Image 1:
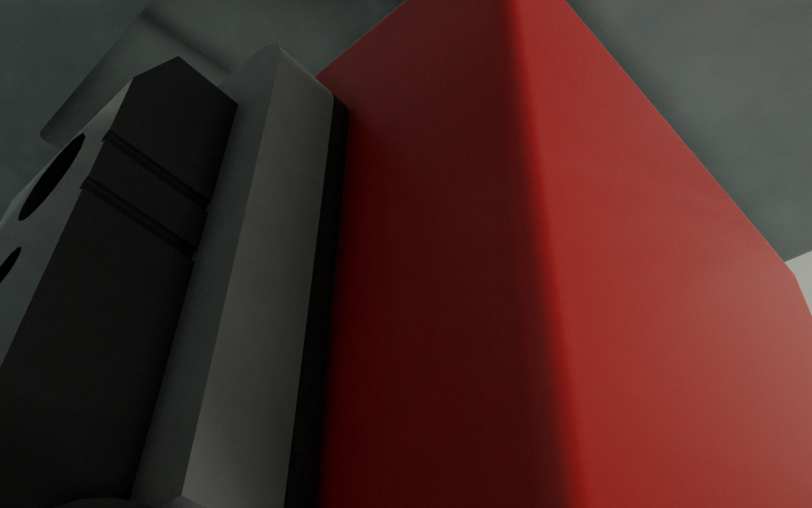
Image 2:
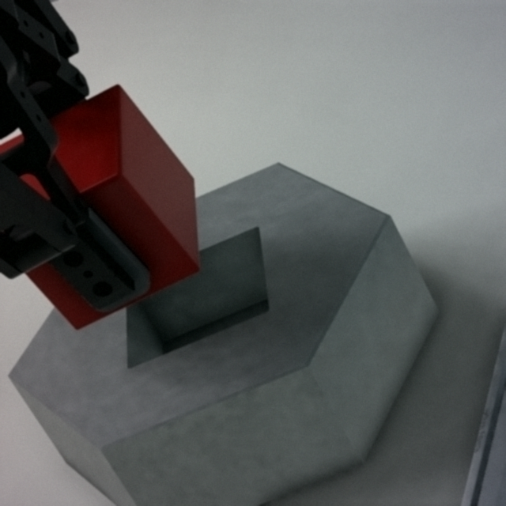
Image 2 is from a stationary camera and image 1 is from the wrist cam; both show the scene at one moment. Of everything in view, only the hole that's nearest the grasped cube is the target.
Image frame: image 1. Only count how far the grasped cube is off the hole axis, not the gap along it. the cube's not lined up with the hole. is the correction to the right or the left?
to the left

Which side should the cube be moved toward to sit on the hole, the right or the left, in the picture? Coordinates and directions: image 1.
left

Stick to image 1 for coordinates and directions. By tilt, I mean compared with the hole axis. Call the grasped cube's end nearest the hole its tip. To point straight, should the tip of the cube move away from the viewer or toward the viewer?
toward

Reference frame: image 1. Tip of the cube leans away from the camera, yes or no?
Yes

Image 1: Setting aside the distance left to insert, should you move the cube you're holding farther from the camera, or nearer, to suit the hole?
Farther

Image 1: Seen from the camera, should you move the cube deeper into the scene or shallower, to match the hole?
Deeper

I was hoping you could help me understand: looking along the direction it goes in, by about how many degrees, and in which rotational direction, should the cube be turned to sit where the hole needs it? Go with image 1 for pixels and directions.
4° counterclockwise

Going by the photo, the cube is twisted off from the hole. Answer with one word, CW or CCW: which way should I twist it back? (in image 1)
CCW
